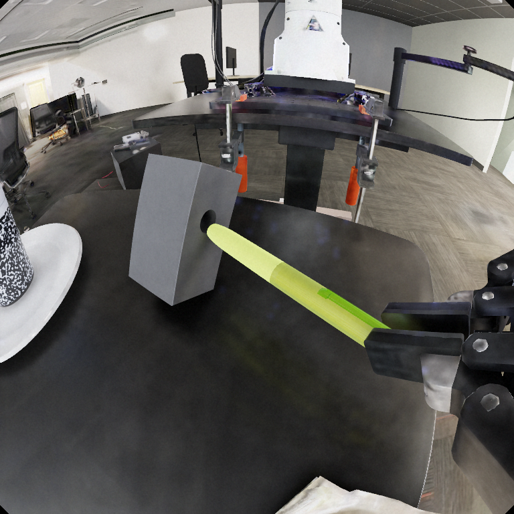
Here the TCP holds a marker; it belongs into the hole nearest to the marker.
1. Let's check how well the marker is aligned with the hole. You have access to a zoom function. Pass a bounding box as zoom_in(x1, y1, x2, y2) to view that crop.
zoom_in(200, 180, 300, 280)
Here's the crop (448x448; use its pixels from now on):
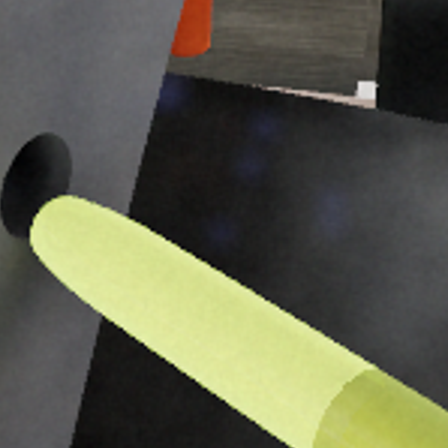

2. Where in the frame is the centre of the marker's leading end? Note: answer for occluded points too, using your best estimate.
(53, 224)

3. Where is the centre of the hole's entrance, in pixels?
(36, 186)

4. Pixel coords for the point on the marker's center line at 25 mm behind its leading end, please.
(182, 309)

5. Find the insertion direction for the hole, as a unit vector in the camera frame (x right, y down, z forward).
[-0.86, -0.35, 0.37]

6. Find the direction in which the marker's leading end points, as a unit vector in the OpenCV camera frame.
[-0.73, -0.47, 0.50]

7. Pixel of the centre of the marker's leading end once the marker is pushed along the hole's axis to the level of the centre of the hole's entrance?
(41, 219)

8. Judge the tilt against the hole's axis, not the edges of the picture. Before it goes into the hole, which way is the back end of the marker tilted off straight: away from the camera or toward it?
The back end is tilted 9° toward the camera.

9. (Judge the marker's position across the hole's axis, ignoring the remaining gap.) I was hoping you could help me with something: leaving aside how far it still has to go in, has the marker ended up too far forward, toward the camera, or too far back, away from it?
back

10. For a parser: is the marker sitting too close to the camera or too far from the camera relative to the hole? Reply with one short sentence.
It is too far from the camera.

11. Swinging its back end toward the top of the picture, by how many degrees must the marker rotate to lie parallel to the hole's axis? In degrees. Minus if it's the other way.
9

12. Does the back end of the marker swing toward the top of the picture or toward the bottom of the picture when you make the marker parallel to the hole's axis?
up

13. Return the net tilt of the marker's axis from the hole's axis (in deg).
13
